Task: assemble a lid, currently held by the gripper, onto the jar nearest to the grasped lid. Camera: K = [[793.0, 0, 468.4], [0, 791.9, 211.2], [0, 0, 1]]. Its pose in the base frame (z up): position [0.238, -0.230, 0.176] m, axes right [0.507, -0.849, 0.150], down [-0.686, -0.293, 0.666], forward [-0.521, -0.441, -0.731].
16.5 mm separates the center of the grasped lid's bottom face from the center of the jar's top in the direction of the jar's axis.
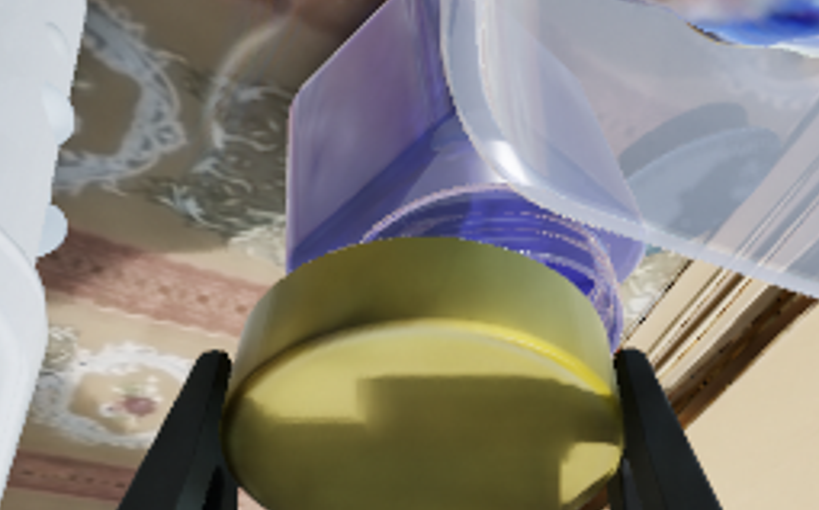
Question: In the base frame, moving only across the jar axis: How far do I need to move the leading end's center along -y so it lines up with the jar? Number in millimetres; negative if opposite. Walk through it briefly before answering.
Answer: Move right ≈ 11.5 mm, along [0.60, -0.80, 0.00]
Move to the far side ≈ 19.7 mm, along [-0.80, -0.60, 0.00]
y: 11.5 × -0.8 + 19.7 × -0.6 = -21.0 mm
Final answer: 21.0
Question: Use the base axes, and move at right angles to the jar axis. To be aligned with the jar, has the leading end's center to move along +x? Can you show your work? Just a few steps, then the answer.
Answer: Move right ≈ 11.5 mm, along [0.60, -0.80, 0.00]
Move to the far side ≈ 19.7 mm, along [-0.80, -0.60, 0.00]
x: 11.5 × 0.6 + 19.7 × -0.8 = -8.9 mm
Final answer: No
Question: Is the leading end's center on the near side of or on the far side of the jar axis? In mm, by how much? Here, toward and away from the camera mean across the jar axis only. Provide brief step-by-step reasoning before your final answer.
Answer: Leading end at (425, 369), jar at (490, 349)
Gap along the axis ≈ 16.5 mm
Pushed straight on, it lands at (415, 291)
Its miss has a component of 70.1 px to the near side
Scale that way ≈ 3.56 px/mm
Offset = 70.1 / 3.56 = 19.7 mm
Final answer: Near side, 19.7 mm
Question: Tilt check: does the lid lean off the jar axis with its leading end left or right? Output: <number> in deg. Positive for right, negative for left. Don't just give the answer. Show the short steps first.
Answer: Leading end at (425, 369)
10 mm back along its center line: (424, 424)
If it were straight, that would be at (433, 425)
The difference has a component of 8.1 px left
At about 6.85 px/mm, that's 8.1 / 6.85 = 1.2 mm
Its rear end leans asin(1.2 / 10) = 7° that way, so its leading end points right
Final answer: 7
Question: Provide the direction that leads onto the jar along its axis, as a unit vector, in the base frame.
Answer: [0.00, 0.00, -1.00]
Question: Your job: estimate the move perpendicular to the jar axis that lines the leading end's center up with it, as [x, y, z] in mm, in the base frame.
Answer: [-8.9, -21.0, 0.0]
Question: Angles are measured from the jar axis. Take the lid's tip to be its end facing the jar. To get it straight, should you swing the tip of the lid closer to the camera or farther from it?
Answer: closer
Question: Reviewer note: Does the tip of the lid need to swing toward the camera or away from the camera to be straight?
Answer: The tip needs to swing 2° toward the camera.
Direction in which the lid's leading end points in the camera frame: [-0.03, -0.65, 0.76]
